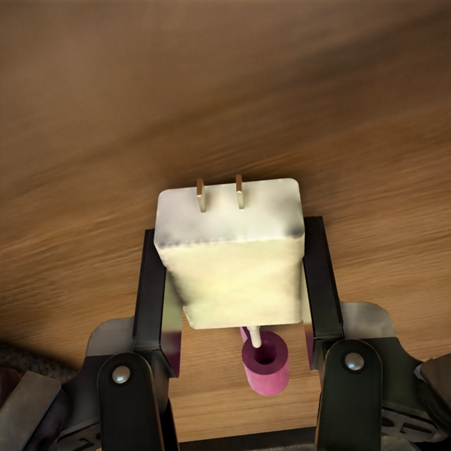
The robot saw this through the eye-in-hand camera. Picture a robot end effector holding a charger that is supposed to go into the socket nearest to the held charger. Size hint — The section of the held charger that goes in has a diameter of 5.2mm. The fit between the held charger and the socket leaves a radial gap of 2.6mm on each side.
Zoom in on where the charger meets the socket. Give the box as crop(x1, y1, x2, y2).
crop(220, 280, 320, 380)
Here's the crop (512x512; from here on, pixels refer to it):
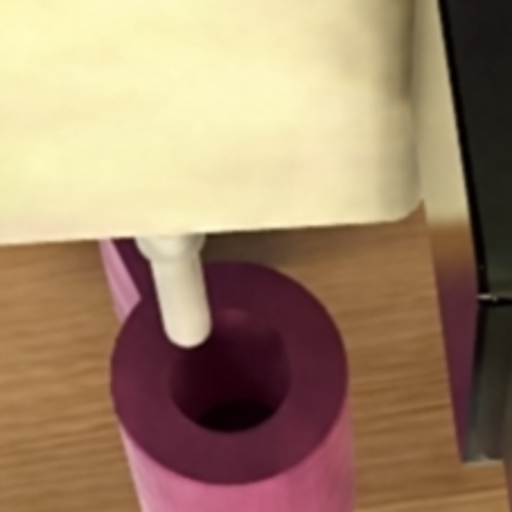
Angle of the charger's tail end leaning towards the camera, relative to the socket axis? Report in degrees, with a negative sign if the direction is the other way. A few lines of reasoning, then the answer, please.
Leading end at (187, 324)
30 mm back along its center line: (156, 151)
If it were straight, that would be at (153, 149)
The difference has a component of 1.9 px nearer to the camera
At about 12.82 px/mm, that's 1.9 / 12.82 = 0.1 mm
Its tail end leans asin(0.1 / 30) = 0° that way
Answer: 0
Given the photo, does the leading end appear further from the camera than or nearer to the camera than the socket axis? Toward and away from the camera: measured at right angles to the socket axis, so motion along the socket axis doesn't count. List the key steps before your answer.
Leading end at (187, 324), socket at (227, 369)
Gap along the axis ≈ 4.8 mm
Pushed straight in, it lands at (192, 348)
Its miss has a component of 27.1 px further from the camera
Scale that way ≈ 11.75 px/mm
Offset = 27.1 / 11.75 = 2.3 mm
Answer: Further
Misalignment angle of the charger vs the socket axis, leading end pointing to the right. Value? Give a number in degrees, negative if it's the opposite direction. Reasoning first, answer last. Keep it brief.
Leading end at (187, 324)
30 mm back along its center line: (156, 151)
If it were straight, that would be at (153, 149)
The difference has a component of 2.0 px to the right
At about 14.24 px/mm, that's 2.0 / 14.24 = 0.1 mm
Its tail end leans asin(0.1 / 30) = 0° that way
Answer: 0
